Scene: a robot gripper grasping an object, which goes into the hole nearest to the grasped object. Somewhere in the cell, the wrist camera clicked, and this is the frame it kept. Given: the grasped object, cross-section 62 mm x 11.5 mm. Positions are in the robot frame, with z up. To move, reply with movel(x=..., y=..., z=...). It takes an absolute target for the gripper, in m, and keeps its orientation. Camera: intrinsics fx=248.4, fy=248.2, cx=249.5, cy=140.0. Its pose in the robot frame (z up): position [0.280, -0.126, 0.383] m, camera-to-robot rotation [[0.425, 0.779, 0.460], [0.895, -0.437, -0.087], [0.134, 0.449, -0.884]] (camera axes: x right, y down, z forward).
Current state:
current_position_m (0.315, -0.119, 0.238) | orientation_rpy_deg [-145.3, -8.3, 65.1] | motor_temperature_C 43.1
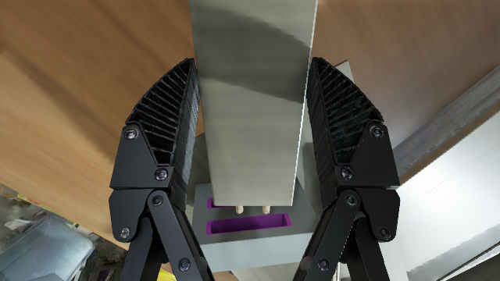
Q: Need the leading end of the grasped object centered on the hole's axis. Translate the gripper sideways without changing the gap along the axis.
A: movel(x=0.314, y=-0.122, z=0.238)
